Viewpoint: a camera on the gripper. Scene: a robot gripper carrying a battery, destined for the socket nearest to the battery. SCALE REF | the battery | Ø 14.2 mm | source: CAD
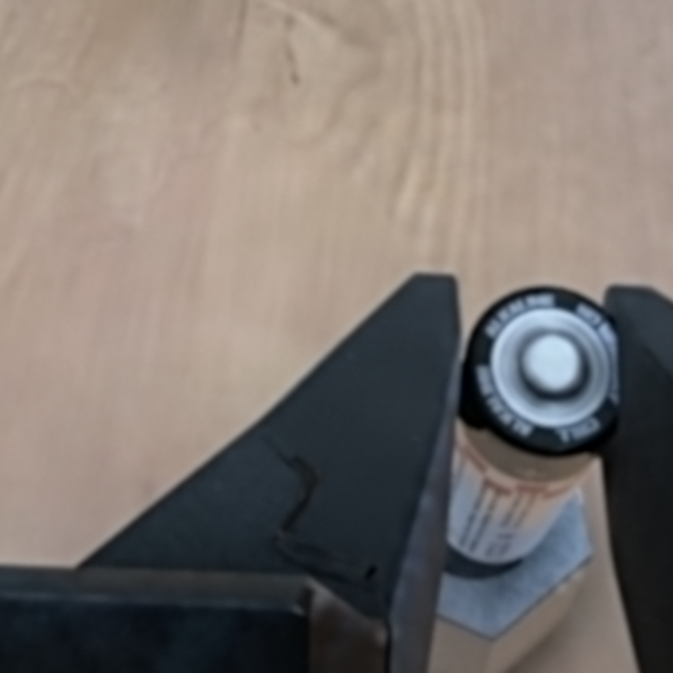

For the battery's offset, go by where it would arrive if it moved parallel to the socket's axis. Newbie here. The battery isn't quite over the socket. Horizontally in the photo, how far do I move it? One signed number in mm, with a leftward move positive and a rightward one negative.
+2.0 mm

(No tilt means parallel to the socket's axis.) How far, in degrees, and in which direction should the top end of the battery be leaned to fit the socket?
3° to the left

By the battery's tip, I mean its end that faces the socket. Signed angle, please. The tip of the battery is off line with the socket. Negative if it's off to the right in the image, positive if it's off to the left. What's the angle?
3°

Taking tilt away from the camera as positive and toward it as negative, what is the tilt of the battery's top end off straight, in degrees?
-4°

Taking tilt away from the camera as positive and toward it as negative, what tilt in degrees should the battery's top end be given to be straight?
+4°

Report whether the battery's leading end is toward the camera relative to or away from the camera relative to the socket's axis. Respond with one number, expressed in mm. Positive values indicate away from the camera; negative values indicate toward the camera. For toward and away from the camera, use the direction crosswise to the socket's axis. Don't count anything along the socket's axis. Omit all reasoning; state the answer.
-0.3

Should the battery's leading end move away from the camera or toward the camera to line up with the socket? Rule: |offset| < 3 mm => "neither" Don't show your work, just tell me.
neither
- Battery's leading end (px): (492, 497)
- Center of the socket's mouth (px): (473, 504)
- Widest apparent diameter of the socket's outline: 147 px
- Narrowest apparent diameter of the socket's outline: 141 px
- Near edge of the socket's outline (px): (459, 578)
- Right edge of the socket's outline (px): (543, 519)
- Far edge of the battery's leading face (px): (503, 436)
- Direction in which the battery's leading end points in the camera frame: [-0.06, 0.54, 0.84]
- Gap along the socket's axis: 5.0 mm
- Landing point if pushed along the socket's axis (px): (490, 510)
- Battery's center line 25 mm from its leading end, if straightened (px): (508, 419)
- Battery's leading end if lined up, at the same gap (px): (475, 491)
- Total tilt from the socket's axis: 5°
